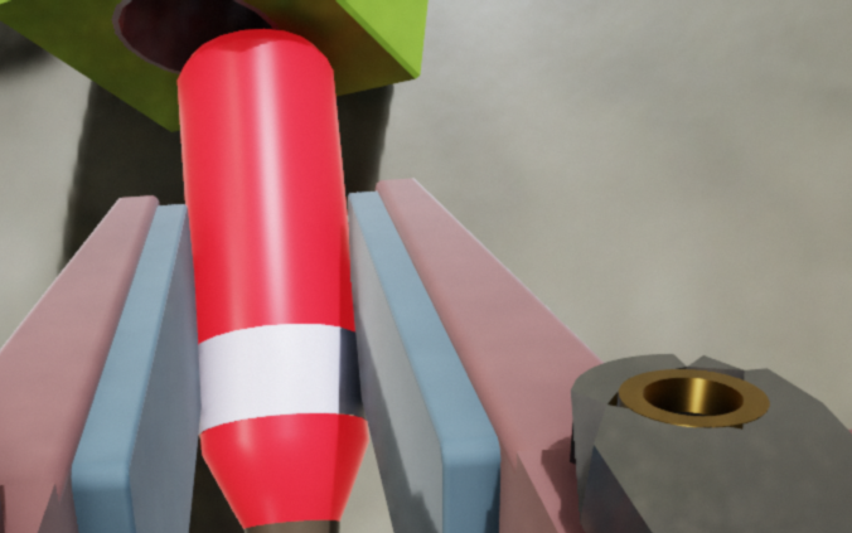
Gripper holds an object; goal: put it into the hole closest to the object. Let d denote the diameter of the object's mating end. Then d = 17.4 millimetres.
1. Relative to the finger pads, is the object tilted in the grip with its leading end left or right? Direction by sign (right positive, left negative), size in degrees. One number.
-1
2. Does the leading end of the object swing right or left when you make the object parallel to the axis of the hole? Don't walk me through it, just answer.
Right
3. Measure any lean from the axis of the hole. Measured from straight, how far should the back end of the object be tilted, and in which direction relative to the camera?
2°, away from the camera
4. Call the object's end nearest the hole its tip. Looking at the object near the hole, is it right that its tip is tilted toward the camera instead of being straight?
No
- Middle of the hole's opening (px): (199, 36)
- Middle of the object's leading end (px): (254, 65)
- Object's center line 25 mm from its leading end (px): (271, 276)
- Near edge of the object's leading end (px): (261, 23)
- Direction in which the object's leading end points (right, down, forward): [-0.08, -0.98, 0.20]
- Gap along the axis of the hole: 2.6 mm
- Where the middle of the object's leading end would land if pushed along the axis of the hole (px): (257, 44)
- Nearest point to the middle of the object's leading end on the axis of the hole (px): (196, 58)
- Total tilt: 12°
